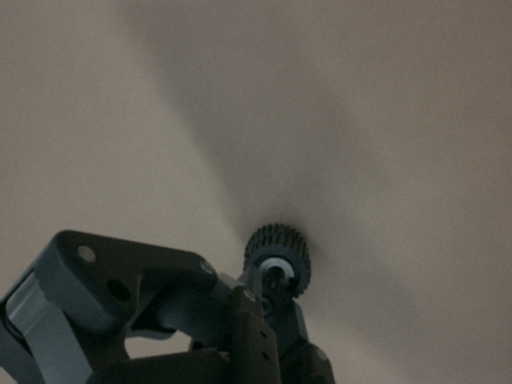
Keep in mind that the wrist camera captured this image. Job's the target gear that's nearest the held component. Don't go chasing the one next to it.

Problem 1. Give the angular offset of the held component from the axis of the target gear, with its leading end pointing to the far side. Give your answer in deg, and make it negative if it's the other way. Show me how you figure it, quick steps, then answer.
Leading end at (265,294)
10 mm back along its center line: (262,306)
If it were straight, that would be at (262,306)
The difference has a component of 0.1 px to the far side
At about 1.9 px/mm, that's 0.1 / 1.9 = 0.1 mm
Its back end leans asin(0.1 / 10) = 1° that way, so its leading end points to the near side
Final answer: -1
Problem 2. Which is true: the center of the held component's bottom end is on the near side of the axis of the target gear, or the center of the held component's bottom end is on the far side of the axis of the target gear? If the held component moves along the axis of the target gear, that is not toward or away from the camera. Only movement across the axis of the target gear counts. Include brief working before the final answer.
Leading end at (265,294), target gear at (276,273)
Gap along the axis ≈ 2.8 mm
Pushed straight on, it lands at (266,291)
Its miss has a component of 19.5 px to the far side
Scale that way ≈ 1.83 px/mm
Offset = 19.5 / 1.83 = 10.7 mm
Final answer: far side
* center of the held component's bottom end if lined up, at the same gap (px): (275,276)
